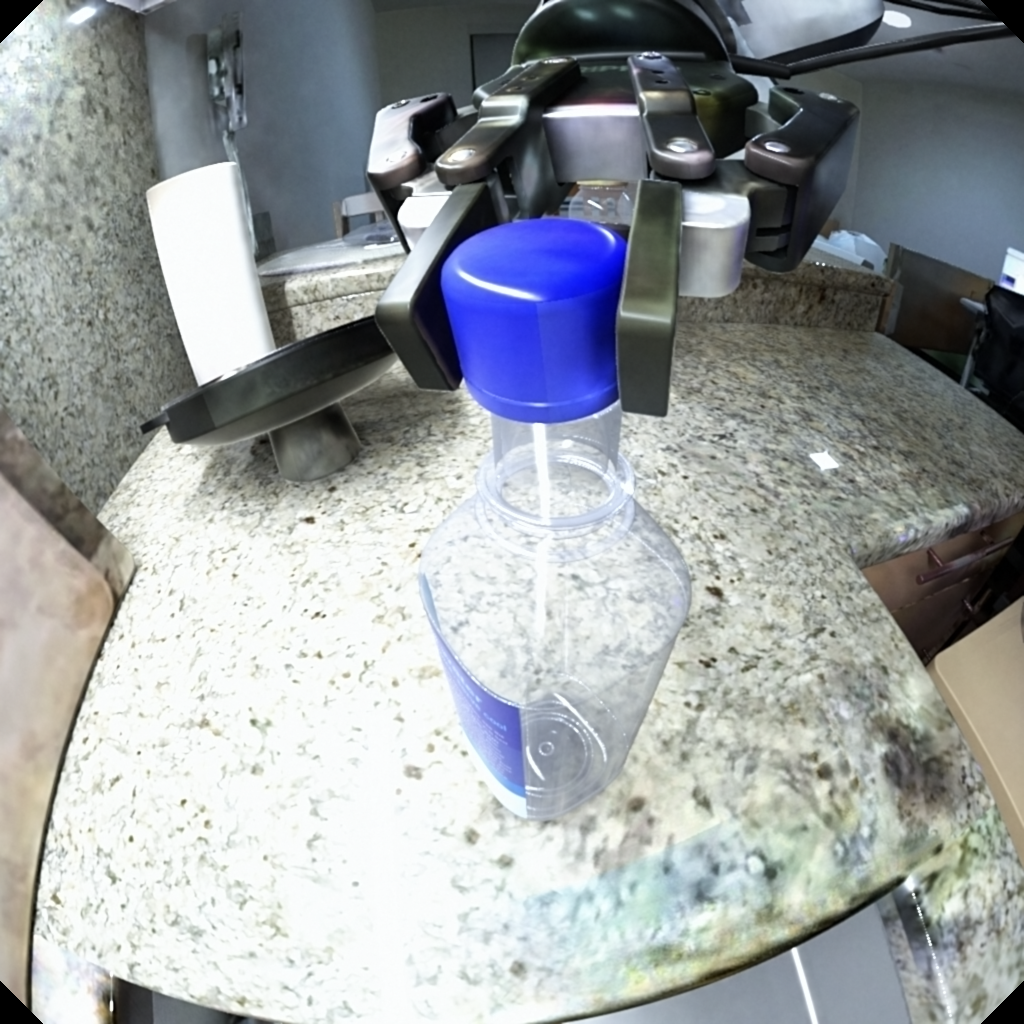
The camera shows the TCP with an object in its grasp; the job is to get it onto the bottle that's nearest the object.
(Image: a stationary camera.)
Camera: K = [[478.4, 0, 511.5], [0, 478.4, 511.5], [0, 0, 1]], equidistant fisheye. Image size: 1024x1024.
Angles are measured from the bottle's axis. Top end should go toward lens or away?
away
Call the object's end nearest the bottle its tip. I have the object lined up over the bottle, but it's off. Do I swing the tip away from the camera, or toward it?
Toward the camera.
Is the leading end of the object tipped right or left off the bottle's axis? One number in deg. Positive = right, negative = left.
4.5
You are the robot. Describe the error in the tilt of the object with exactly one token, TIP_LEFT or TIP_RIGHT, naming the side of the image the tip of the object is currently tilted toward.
TIP_RIGHT
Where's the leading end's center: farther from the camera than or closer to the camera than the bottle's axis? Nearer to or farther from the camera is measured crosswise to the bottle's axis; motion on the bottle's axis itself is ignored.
closer
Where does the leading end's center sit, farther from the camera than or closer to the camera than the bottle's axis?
closer
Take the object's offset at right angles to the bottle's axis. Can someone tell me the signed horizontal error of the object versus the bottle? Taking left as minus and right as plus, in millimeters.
-1.2 mm
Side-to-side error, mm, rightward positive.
-1.2 mm
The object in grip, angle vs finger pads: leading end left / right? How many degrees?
1.7° left
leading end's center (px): (549,364)
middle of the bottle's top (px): (556,391)
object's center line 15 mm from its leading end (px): (541,292)
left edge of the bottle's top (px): (488,391)
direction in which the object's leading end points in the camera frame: [0.14, 0.57, 0.81]
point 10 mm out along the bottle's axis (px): (556,341)
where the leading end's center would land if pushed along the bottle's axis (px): (549,394)
